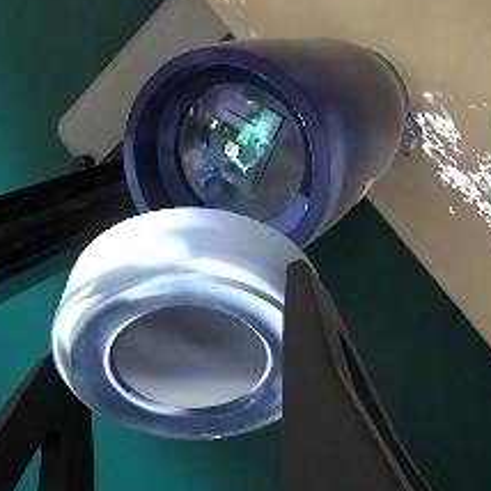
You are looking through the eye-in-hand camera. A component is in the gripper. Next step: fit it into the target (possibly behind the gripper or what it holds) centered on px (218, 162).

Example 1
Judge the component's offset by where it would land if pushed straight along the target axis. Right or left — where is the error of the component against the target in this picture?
Right
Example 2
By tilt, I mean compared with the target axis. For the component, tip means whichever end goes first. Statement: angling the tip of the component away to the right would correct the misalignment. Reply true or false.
true
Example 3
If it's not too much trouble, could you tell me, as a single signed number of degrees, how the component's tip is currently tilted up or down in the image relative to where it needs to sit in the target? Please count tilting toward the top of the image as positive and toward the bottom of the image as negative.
+22.2°
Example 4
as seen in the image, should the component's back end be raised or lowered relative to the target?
it should be raised.
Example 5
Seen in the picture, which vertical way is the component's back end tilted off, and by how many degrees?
Down, 22.2°
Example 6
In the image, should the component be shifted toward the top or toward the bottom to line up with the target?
Toward the top
